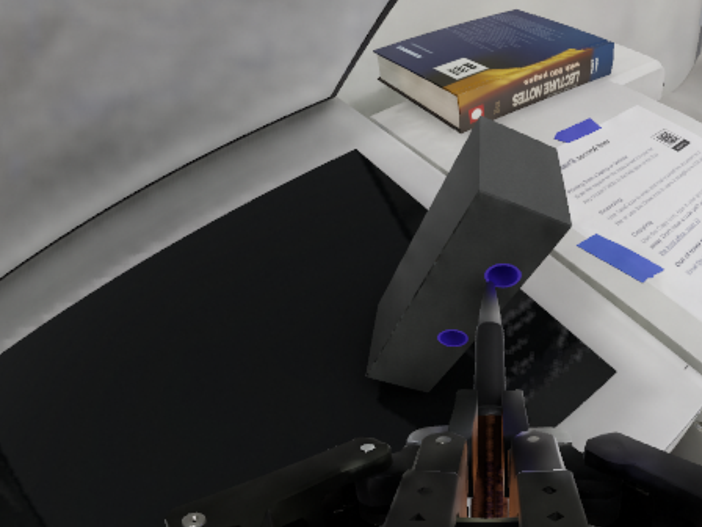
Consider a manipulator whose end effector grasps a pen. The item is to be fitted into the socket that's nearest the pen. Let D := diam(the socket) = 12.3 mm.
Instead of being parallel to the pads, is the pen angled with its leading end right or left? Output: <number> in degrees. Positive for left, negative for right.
0
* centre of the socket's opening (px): (502, 275)
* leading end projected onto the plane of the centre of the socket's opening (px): (489, 279)
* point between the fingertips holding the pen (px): (489, 417)
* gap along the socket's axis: 2.3 mm

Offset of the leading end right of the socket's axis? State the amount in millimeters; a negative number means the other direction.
-5.2

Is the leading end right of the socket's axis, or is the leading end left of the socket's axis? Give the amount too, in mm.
left, 5.2 mm
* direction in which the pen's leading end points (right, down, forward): [0.02, -0.83, 0.56]
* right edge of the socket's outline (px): (518, 275)

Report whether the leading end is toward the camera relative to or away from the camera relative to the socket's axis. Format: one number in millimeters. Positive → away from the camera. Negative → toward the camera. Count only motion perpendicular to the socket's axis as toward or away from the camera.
1.8

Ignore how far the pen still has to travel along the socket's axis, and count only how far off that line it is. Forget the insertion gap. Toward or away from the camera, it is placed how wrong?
Too far away from the camera
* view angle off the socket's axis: 49°
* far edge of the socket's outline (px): (502, 285)
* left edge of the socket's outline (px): (487, 276)

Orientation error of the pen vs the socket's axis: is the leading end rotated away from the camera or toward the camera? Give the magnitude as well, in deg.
toward, 10°
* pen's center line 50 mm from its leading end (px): (489, 407)
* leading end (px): (489, 283)
